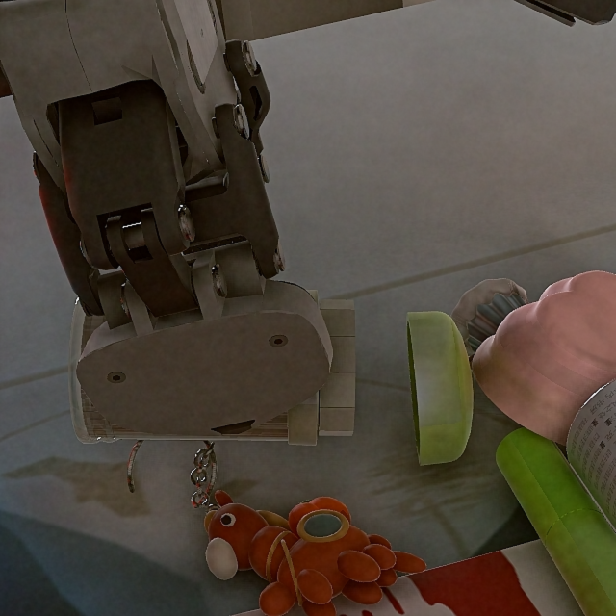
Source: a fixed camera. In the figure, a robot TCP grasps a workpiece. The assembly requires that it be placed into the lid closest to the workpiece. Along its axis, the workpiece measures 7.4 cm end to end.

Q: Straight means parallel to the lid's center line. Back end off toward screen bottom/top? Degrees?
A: Toward screen top, 4.9°

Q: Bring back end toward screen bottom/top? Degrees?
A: Toward screen bottom, 4.9°

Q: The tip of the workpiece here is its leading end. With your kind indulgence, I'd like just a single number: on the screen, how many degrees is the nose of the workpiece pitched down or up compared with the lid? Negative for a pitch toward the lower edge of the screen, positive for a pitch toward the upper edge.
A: -4.9°

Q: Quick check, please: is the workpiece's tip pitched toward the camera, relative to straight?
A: No

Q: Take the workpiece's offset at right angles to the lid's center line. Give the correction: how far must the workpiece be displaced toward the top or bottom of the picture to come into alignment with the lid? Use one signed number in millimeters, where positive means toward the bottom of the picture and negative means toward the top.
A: +7.1 mm

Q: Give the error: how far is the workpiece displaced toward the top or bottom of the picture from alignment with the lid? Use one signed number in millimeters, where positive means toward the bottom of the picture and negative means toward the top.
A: -7.1 mm

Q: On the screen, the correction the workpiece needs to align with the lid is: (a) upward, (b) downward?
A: (b) downward
